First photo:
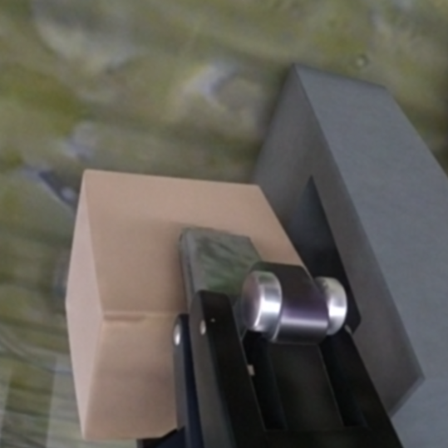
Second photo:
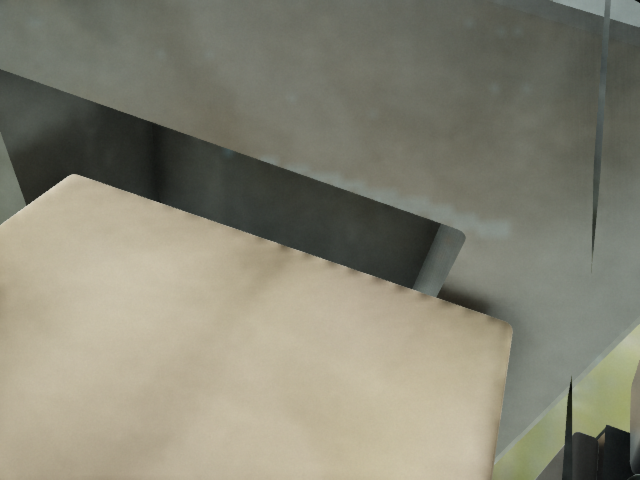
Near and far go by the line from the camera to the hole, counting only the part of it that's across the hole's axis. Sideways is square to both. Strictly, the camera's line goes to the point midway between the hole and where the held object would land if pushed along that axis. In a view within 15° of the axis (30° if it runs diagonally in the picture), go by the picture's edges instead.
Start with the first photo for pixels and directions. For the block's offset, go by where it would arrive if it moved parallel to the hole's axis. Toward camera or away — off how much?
15.2 mm away from the camera.
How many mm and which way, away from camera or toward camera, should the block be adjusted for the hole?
15.2 mm toward the camera.
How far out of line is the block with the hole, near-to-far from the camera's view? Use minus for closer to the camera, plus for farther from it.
+15.2 mm
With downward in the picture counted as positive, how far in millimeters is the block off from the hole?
+0.8 mm
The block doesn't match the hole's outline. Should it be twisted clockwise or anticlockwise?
clockwise
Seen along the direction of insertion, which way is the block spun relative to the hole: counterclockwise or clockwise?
It's spun counterclockwise.
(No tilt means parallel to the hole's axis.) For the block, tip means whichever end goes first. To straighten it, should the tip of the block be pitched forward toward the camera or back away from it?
The tip should be pitched forward toward the camera.
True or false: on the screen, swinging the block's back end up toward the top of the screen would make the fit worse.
False
